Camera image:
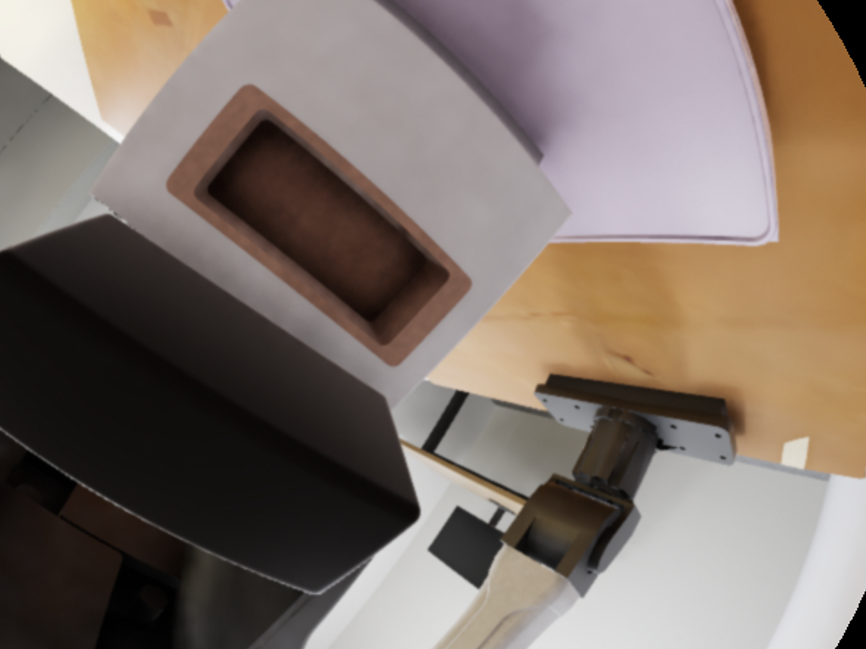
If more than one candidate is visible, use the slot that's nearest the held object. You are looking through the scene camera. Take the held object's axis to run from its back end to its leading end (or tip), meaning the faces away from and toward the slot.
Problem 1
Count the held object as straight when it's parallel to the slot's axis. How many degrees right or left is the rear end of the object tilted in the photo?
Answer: 3° left.

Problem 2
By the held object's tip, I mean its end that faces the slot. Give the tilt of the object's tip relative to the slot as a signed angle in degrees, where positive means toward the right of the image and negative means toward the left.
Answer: +3°

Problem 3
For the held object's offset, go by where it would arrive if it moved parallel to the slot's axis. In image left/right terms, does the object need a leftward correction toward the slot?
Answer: No

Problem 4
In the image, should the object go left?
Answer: No

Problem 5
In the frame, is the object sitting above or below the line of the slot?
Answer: Below

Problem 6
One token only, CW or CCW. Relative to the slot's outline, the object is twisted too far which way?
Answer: CCW

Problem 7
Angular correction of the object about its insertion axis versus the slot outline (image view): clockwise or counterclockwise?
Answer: clockwise
